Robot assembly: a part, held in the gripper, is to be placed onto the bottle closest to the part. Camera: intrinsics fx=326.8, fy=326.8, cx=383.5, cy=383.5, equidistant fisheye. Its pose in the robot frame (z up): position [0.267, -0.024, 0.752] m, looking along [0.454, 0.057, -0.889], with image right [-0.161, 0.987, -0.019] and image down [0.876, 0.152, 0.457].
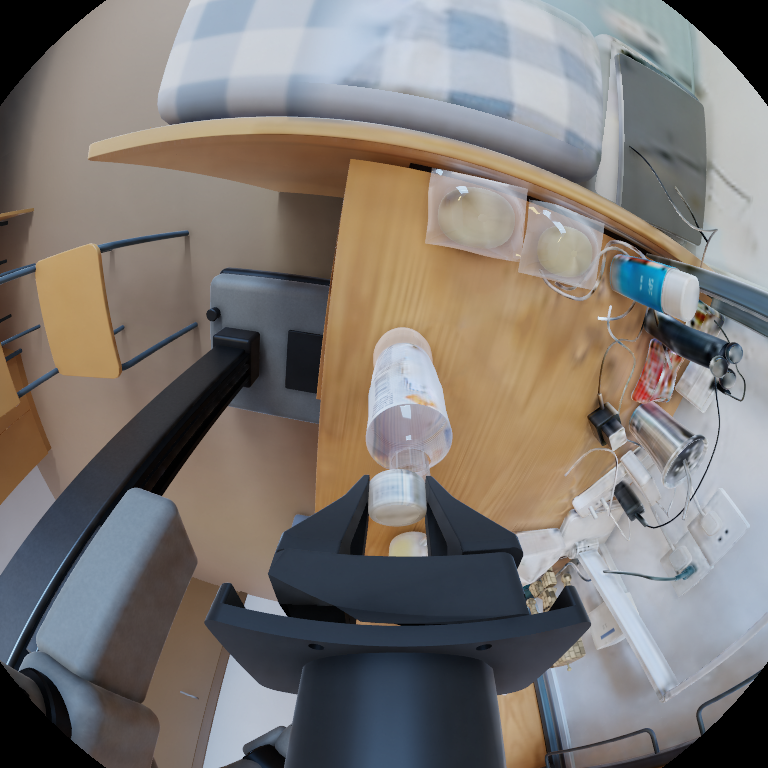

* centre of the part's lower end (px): x=396, y=483
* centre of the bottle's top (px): x=410, y=478
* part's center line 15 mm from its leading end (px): x=397, y=507
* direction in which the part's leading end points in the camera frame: [0.00, -0.63, 0.77]
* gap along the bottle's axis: 16.3 mm
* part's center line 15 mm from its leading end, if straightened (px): x=397, y=504
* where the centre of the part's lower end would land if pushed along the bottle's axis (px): x=396, y=462

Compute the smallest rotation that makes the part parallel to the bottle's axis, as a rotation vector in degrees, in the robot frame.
[3, -12, 0]

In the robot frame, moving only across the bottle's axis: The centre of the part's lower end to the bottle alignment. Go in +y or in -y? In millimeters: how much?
+y, 10.2 mm

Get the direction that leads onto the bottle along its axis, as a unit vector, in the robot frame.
[0.00, 0.00, -1.00]

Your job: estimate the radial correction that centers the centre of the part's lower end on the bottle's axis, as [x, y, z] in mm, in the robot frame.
[10.7, 10.2, 0.0]

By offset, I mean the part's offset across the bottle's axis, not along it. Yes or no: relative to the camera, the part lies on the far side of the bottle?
No

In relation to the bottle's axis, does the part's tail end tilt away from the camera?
yes
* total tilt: 12 degrees
